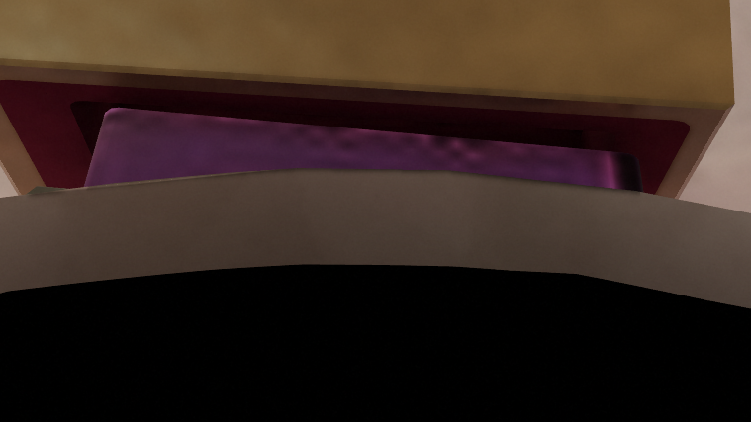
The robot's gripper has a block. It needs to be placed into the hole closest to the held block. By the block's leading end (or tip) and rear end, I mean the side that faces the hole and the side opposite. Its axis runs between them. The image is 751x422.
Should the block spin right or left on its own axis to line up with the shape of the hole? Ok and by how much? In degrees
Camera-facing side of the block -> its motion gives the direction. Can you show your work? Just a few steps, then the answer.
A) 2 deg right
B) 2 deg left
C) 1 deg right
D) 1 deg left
Across its leading end, its midline runs from [112, 203] to [615, 245]
Matched to the hole, that would run from [113, 210] to [616, 238]
So it's rolled about 2° right
=> B
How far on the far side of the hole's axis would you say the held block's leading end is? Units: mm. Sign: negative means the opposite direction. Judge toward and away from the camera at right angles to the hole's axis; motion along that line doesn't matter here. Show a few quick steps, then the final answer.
Leading end at [368, 224], hole at [347, 174]
Gap along the axis ≈ 7.9 mm
Pushed straight in, it lands at [371, 167]
Its miss has a component of 8.5 px towards the camera
Scale that way ≈ 3.24 px/mm
Offset = 8.5 / 3.24 = 2.6 mm
=> -2.6
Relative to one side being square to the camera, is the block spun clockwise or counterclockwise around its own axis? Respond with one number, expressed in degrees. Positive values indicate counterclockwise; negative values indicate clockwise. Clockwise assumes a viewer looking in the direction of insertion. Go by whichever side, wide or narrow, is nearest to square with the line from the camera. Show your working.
Across its leading end, its midline runs from [112, 203] to [615, 245]
Square to the camera, that would run from [113, 208] to [616, 241]
So it's rolled about 1° clockwise
=> -1
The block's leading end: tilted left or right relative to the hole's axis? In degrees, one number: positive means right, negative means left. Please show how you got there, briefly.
Leading end at [368, 224]
10 mm back along its center line: [364, 282]
If it were straight, that would be at [363, 300]
The difference has a component of 0.7 px left
At about 8.23 px/mm, that's 0.7 / 8.23 = 0.1 mm
Its rear end leans asin(0.1 / 10) = 1° that way, so its leading end points right
=> 1
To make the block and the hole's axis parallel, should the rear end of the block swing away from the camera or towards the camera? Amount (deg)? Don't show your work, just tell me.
Away, 23 deg
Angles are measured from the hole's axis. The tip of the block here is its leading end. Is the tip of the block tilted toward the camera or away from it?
away
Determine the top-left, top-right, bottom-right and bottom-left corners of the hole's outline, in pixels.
[66, 99], [619, 132], [574, 235], [116, 210]
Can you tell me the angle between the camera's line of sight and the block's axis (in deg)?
44 deg
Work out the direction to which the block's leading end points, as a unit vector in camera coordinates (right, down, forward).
[0.00, -0.73, 0.68]
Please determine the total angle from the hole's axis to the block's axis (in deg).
23 deg
